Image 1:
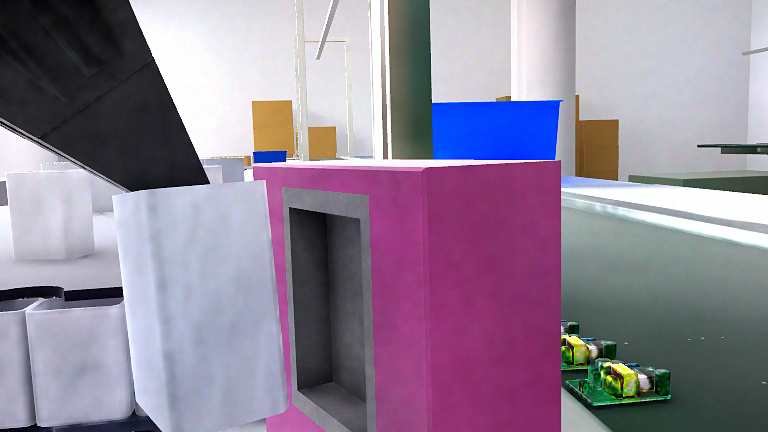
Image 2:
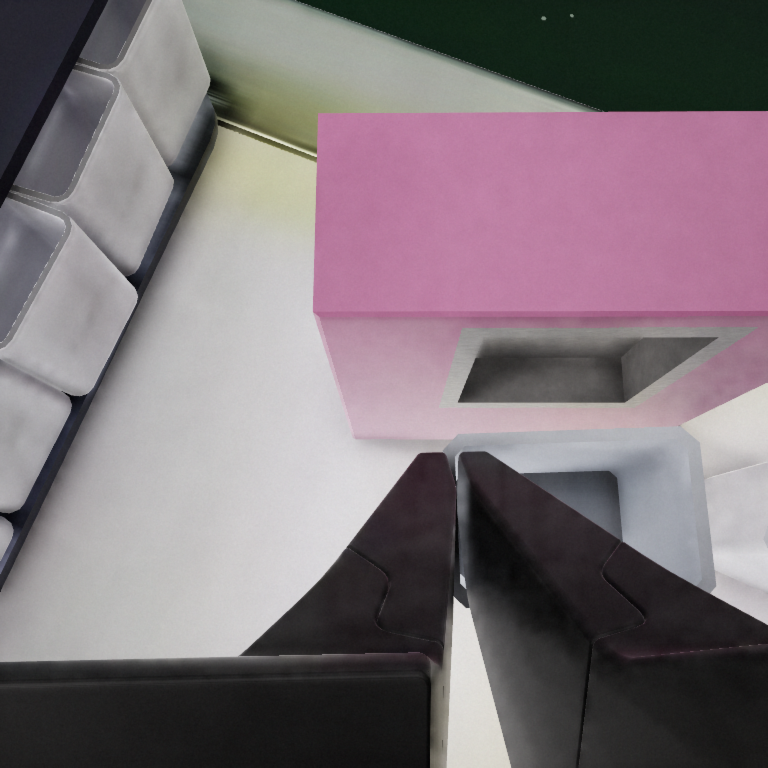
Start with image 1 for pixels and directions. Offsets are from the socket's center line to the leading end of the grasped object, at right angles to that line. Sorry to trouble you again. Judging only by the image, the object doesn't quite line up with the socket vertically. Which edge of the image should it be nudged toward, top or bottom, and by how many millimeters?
Bottom, 9 mm
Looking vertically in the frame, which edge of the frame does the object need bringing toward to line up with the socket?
The bottom edge
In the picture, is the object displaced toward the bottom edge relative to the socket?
No
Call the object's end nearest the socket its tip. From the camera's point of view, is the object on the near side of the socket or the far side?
The far side.
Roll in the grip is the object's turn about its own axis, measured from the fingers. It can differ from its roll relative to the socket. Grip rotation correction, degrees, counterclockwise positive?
-5°
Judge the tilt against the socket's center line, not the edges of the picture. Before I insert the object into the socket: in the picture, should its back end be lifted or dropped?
Lifted
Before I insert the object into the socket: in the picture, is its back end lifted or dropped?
Dropped
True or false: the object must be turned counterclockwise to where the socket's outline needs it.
False
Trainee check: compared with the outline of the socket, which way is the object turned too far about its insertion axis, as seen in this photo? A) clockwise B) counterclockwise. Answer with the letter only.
B
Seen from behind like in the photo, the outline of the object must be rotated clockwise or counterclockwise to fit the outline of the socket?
clockwise
